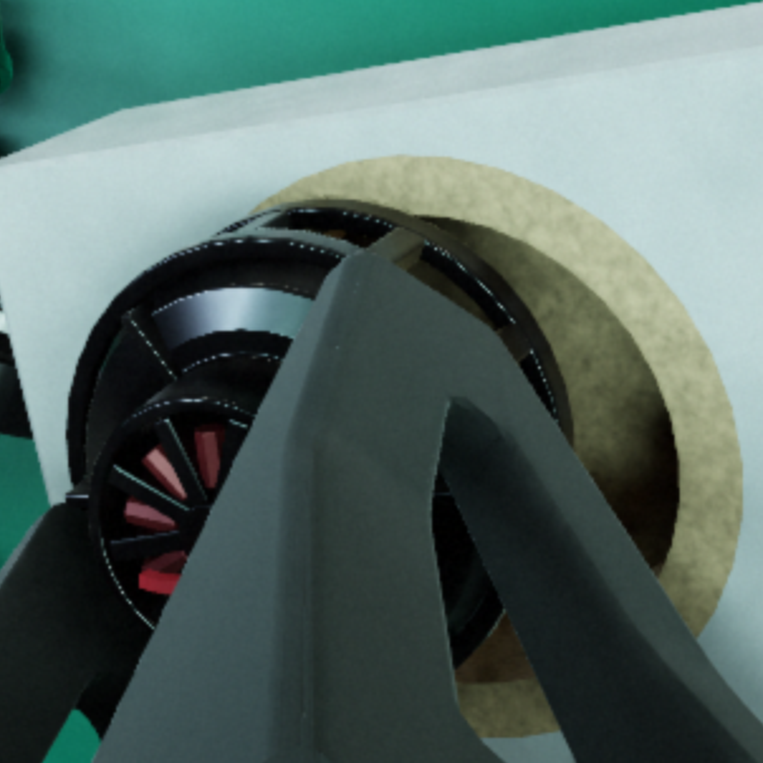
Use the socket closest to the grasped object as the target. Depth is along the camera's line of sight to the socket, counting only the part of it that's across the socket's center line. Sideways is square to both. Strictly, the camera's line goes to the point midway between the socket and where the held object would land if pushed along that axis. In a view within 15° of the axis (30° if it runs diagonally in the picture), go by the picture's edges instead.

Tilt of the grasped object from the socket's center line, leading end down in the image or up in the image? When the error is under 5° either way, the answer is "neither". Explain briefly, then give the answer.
Leading end at (351, 421)
30 mm back along its center line: (189, 558)
If it were straight, that would be at (184, 555)
The difference has a component of 5.0 px down in the image
At about 14.11 px/mm, that's 5.0 / 14.11 = 0.4 mm
Its back end leans asin(0.4 / 30) = 1° that way, so its leading end points up in the image
Answer: neither
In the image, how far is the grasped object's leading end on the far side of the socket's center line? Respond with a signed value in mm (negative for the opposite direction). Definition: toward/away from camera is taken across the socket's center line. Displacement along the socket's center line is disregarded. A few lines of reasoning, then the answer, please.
Leading end at (351, 421), socket at (434, 454)
Gap along the axis ≈ 0.7 mm
Pushed straight in, it lands at (354, 419)
Its miss has a component of 37.9 px away from the camera
Scale that way ≈ 10.45 px/mm
Offset = 37.9 / 10.45 = 3.6 mm
Answer: 3.6
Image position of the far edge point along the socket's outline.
(278, 584)
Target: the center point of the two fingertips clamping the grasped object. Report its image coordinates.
(256, 425)
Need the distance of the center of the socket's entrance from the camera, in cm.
18.0 cm
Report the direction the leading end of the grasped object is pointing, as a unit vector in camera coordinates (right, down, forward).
[0.46, -0.24, 0.85]
